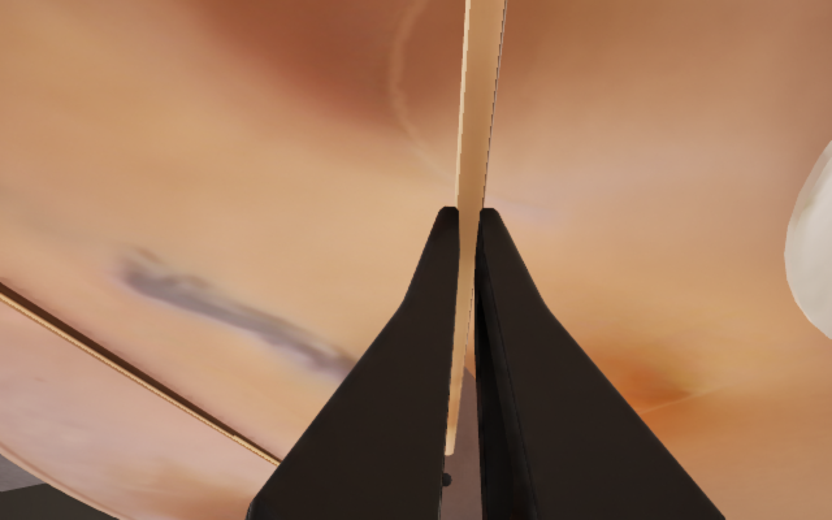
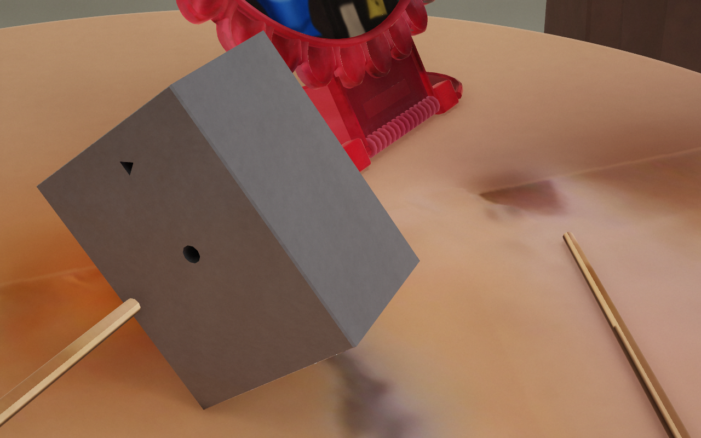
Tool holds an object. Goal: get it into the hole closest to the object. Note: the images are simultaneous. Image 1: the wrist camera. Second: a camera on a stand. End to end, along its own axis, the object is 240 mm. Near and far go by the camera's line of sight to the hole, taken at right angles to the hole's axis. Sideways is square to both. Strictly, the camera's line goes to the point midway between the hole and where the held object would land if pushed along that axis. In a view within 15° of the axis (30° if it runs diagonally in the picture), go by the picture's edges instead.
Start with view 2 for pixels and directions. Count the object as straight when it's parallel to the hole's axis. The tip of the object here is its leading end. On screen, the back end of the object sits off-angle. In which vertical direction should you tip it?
Down
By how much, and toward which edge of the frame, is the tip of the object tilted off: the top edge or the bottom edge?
2° toward the bottom edge
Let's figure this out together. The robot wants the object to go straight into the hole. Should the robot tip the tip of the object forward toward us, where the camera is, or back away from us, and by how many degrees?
Forward toward us, 3 degrees.
